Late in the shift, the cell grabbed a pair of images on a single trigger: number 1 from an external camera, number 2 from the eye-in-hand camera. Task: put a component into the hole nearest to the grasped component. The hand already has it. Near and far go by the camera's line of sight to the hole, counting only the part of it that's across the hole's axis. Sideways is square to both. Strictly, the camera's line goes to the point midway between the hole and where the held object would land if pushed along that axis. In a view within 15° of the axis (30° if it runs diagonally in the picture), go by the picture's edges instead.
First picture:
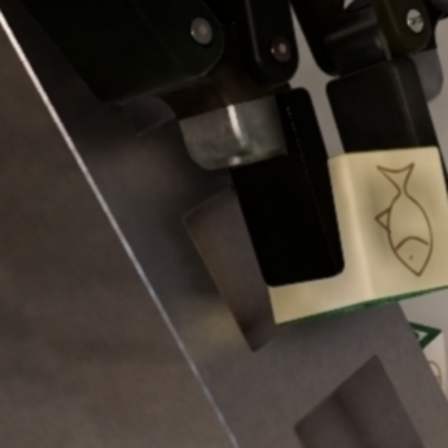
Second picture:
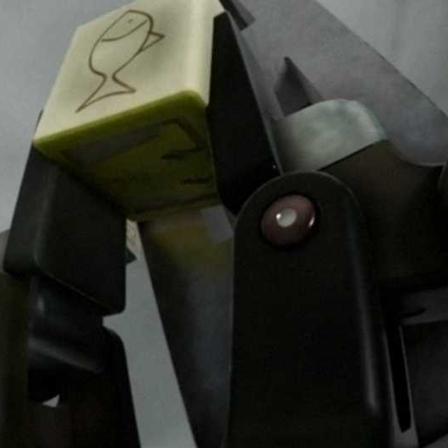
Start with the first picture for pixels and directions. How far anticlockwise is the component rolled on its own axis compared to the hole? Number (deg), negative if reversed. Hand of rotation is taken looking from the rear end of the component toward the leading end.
-21
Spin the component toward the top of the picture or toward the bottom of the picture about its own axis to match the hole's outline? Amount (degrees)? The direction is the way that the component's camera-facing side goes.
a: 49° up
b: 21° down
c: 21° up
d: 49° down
b
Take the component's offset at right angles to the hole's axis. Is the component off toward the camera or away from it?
away
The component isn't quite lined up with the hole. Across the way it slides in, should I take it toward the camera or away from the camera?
toward
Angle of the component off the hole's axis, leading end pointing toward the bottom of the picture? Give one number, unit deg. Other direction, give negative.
-1
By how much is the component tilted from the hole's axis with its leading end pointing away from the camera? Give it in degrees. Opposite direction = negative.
1
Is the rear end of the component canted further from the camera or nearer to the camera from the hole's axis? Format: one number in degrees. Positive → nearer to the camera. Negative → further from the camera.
1
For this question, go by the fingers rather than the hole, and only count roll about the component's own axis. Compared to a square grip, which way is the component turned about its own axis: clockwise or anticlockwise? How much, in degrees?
clockwise, 11°
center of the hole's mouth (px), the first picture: (264, 252)
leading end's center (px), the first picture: (310, 249)
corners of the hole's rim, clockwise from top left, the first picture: (178, 214), (275, 156), (342, 286), (252, 353)
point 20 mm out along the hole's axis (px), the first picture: (327, 231)
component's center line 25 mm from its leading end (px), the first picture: (389, 226)
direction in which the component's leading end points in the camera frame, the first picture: [-0.72, 0.14, 0.68]
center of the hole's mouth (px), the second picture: (256, 141)
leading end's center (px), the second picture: (201, 148)
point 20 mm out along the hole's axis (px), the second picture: (212, 79)
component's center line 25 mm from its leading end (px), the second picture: (135, 68)
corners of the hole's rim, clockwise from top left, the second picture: (171, 130), (287, 55), (367, 151), (213, 246)
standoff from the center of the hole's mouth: 2.0 mm
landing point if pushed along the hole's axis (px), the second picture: (205, 152)
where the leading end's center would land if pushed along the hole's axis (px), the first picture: (304, 251)
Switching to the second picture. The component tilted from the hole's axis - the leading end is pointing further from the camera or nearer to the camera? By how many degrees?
nearer, 1°
